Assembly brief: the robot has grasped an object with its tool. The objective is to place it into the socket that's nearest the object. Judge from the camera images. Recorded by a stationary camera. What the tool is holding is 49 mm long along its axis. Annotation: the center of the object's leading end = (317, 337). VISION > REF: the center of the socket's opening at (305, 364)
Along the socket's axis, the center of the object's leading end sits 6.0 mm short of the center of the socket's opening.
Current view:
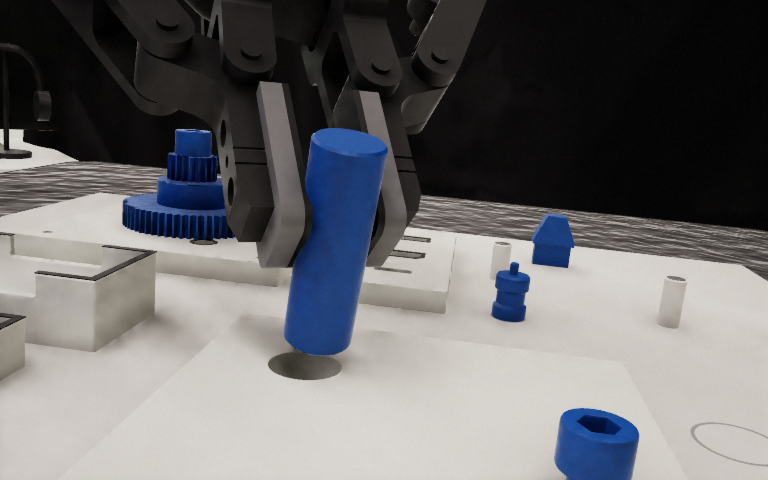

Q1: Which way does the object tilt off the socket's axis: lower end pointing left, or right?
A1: Left

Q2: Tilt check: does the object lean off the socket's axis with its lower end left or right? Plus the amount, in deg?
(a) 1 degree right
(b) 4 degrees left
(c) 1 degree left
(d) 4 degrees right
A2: b

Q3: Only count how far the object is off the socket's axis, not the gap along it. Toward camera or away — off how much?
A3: 2.3 mm away from the camera.

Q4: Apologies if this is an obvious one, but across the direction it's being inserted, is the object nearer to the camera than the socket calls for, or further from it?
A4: further

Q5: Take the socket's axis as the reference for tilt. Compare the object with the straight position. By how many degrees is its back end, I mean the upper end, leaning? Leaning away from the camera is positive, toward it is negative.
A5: -14°

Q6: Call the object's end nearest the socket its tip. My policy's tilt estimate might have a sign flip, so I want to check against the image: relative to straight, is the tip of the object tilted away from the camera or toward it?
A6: The tip is tilted away from the camera.

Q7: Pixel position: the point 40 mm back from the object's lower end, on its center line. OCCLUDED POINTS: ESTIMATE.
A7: (343, 179)

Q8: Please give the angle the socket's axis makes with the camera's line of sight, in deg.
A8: 68 degrees

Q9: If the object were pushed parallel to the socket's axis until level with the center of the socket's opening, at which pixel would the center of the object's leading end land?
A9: (315, 361)
